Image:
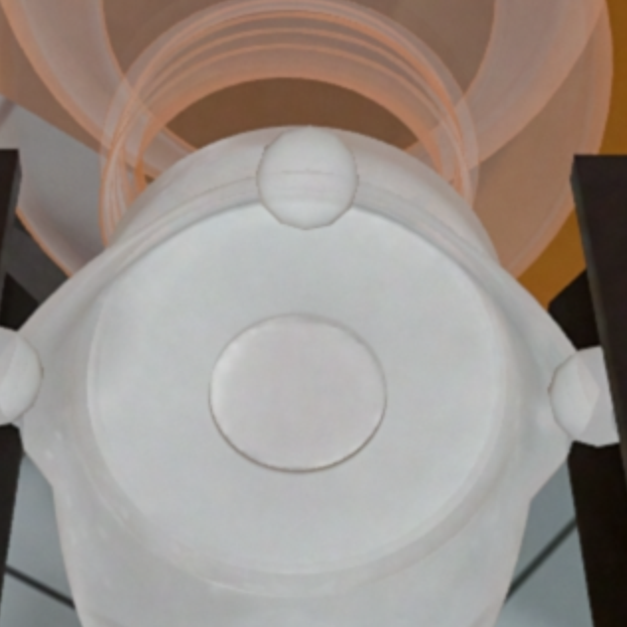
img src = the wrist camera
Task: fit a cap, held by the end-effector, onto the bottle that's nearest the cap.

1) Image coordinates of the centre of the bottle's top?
[284, 224]
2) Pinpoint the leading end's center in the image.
[301, 324]
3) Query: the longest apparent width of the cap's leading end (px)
417
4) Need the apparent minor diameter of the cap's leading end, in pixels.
382
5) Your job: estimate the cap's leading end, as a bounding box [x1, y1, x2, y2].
[90, 125, 508, 510]
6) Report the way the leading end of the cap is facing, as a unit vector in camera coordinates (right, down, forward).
[-0.05, -0.30, 0.95]
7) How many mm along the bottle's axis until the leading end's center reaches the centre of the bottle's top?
15.7 mm
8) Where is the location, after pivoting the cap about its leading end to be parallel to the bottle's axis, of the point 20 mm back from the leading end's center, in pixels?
[296, 456]
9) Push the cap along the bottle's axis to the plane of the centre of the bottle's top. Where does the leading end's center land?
[304, 241]
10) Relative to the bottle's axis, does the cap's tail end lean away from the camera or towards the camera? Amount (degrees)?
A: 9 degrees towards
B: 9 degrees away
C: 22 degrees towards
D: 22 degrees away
A
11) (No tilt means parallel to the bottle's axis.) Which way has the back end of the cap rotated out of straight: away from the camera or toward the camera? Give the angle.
Toward the camera, 9°
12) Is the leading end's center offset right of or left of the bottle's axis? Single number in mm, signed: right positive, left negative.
2.0
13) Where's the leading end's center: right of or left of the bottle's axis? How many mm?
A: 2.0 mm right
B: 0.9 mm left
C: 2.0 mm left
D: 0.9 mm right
A
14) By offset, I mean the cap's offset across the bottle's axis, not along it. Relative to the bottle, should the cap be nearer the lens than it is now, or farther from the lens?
Nearer
